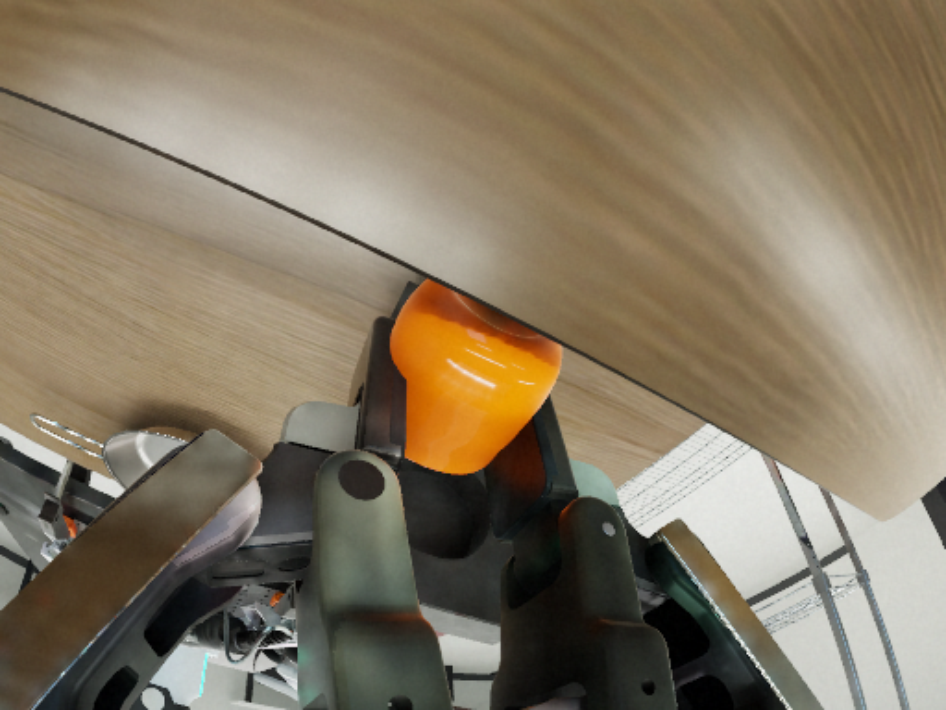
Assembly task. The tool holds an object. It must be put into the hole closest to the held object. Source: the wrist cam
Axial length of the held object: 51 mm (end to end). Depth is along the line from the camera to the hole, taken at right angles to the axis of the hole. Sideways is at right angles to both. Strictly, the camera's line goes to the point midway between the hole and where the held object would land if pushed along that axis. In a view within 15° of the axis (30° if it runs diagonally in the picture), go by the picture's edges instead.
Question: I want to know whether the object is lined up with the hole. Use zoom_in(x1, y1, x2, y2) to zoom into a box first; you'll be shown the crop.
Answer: zoom_in(150, 270, 550, 670)
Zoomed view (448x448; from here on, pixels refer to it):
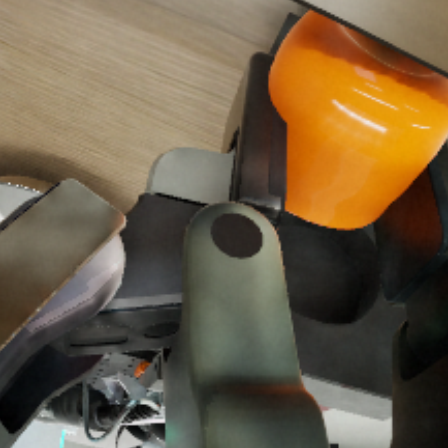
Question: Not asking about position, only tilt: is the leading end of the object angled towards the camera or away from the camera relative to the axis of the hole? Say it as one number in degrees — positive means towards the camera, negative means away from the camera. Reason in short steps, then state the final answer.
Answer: If it were straight, the object would be seen about 45° from end-on
It's seen about 44° from end-on
Its tail end leans 45 - 44 = 1° towards the camera, so its leading end points away from the camera
Final answer: -1
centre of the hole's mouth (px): (319, 260)
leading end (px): (317, 164)
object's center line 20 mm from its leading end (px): (358, 98)
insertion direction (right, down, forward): [-0.43, 0.68, 0.59]
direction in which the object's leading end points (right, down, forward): [-0.42, 0.68, 0.60]
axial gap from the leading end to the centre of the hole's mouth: 35.0 mm
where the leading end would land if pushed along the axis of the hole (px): (266, 245)
